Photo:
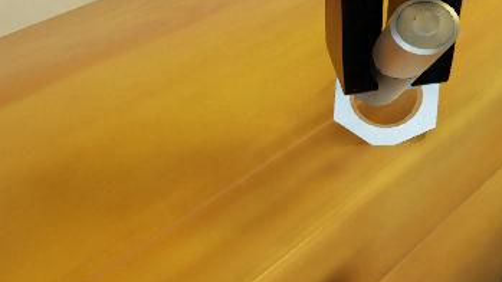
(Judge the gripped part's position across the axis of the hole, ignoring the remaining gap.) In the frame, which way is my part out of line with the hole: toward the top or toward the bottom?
top
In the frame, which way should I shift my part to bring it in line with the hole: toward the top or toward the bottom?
bottom
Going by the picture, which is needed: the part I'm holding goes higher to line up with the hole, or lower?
lower
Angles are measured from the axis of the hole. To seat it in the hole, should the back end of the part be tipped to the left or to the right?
left
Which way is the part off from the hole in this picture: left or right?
left
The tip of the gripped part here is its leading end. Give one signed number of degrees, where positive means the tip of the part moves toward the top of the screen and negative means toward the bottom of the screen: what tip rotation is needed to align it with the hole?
15
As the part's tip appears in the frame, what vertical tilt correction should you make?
Tip tilted up
